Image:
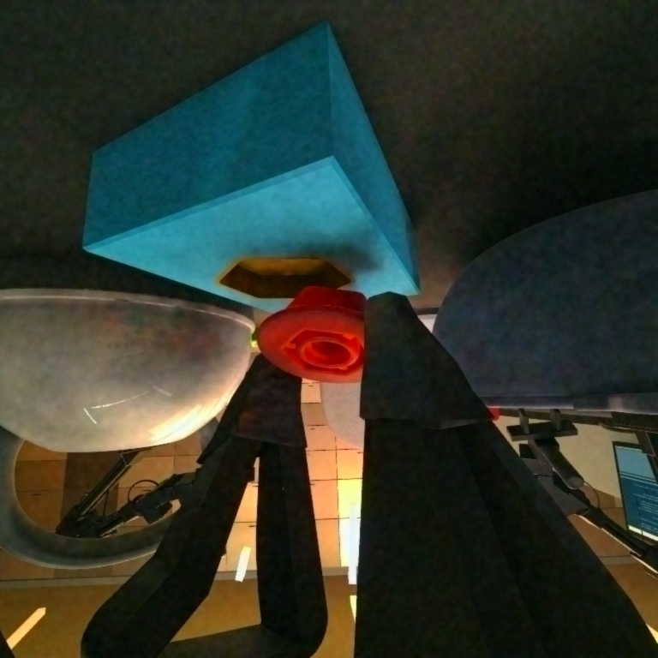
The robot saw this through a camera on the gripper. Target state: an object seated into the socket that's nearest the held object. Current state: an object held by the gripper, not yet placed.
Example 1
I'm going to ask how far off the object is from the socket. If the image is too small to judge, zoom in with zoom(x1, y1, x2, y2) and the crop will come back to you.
zoom(130, 130, 460, 460)
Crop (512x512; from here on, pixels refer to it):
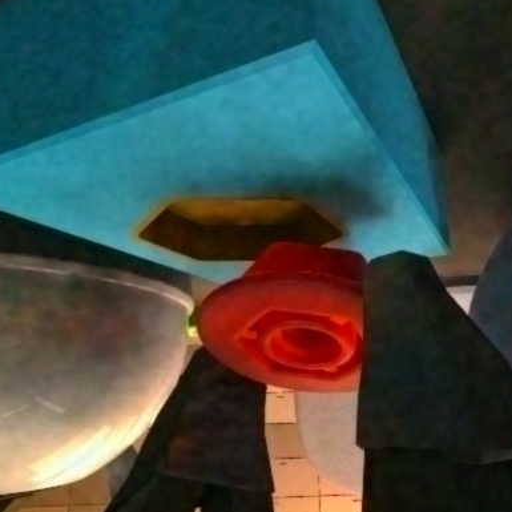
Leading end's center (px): (313, 288)
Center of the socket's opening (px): (242, 235)
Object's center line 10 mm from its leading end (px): (306, 336)
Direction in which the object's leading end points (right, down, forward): [0.11, -0.82, 0.56]
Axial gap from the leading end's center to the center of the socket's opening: 7.7 mm
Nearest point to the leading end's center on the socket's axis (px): (242, 280)
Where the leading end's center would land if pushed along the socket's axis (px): (311, 248)

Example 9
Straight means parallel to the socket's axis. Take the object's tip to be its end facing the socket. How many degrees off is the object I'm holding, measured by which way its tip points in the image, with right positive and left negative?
10°

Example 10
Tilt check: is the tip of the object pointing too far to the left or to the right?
right

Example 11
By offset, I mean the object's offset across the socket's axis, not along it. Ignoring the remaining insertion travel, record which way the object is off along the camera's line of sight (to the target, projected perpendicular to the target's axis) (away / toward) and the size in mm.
Away, 7.4 mm

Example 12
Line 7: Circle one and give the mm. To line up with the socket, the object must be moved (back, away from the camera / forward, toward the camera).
Forward, toward the camera, 7.4 mm

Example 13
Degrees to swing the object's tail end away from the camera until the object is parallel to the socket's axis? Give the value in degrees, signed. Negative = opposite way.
23

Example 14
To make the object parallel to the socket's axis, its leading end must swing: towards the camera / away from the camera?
Towards
